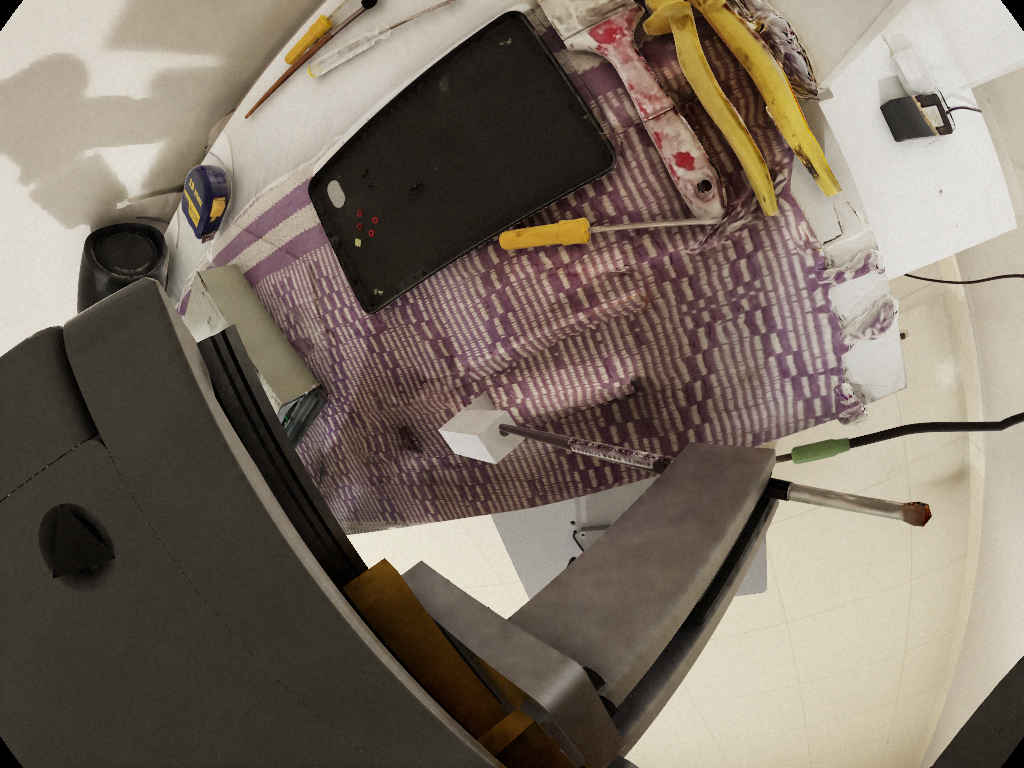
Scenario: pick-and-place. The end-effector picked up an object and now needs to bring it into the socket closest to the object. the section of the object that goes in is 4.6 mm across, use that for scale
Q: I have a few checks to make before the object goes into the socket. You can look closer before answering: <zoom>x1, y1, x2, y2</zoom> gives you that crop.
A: <zoom>440, 360, 540, 460</zoom>
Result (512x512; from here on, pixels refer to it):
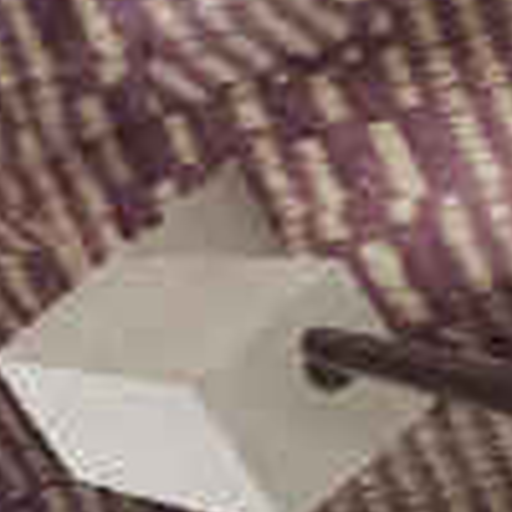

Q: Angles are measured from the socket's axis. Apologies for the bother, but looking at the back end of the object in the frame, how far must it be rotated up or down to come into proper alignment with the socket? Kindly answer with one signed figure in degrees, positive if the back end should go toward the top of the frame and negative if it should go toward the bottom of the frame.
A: +4.9°

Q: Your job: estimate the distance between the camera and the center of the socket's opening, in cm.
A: 21.6 cm

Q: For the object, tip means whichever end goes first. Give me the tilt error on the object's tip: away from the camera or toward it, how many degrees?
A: Toward the camera, 4.0°

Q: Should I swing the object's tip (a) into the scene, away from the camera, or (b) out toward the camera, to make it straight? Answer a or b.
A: a

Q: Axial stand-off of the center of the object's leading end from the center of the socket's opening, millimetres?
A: 10.8 mm

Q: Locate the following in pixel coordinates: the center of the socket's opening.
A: [332, 361]

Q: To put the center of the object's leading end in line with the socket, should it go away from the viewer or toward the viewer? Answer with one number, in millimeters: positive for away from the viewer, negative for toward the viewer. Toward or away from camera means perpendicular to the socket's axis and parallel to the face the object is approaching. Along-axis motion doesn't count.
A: 8.2

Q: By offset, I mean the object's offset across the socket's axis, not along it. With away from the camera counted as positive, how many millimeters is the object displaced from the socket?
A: -8.2 mm

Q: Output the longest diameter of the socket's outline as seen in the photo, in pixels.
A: 56

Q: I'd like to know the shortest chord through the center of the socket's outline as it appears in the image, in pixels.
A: 49

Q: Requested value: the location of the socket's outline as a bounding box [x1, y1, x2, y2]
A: [307, 333, 357, 389]

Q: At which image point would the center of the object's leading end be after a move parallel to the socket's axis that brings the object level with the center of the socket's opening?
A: [258, 337]

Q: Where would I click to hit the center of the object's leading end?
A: [309, 341]

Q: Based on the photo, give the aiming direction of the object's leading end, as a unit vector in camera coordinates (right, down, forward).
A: [-0.53, -0.04, 0.85]

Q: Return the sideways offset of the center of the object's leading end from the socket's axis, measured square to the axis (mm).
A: 8.4
